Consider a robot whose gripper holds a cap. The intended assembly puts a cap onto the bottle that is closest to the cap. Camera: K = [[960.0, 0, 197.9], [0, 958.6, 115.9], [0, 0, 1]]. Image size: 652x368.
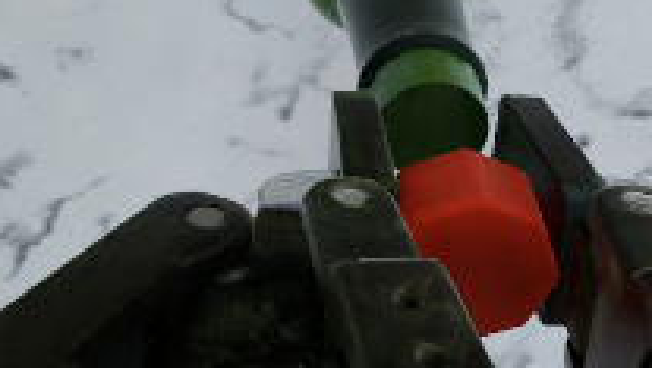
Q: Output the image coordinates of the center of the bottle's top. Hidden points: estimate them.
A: (431, 131)

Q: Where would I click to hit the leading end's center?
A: (455, 219)

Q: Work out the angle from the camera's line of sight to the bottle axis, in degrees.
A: 35°

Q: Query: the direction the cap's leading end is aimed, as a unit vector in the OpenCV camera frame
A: [0.07, -0.45, 0.89]

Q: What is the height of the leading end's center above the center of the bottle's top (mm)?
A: 27 mm

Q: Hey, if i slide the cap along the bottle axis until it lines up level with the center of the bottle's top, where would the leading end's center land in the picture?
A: (430, 121)

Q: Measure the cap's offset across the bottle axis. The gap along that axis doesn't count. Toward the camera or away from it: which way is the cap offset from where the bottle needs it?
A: Toward

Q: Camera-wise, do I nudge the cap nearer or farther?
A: farther

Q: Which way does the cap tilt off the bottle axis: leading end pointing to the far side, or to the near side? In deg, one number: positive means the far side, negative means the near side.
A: 5
